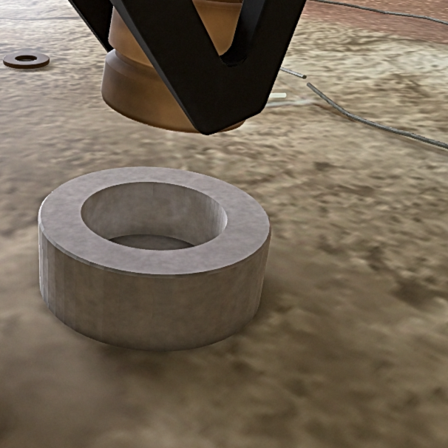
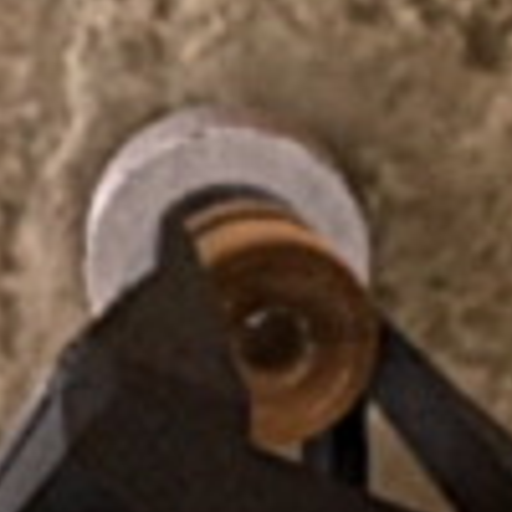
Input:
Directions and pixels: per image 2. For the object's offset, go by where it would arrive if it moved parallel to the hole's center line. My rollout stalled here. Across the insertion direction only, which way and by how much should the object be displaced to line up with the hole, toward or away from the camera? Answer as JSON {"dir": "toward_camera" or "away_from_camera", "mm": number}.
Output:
{"dir": "away_from_camera", "mm": 5.2}
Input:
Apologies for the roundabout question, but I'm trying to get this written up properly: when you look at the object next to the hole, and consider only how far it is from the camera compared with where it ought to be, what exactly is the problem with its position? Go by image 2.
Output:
It's too close to the camera
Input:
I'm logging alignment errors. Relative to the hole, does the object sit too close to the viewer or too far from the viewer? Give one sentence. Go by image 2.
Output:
It sits too close to the viewer.
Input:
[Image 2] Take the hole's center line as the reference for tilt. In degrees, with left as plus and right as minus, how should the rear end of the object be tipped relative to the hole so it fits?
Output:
+7°
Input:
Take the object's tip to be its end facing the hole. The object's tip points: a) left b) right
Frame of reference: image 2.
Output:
a
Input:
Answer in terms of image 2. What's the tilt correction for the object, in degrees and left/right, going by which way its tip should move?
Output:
7° right
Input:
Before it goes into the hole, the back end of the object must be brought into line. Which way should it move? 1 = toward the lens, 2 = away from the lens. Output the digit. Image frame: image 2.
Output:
2
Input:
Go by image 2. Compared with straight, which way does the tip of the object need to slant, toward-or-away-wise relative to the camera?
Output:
Toward the camera
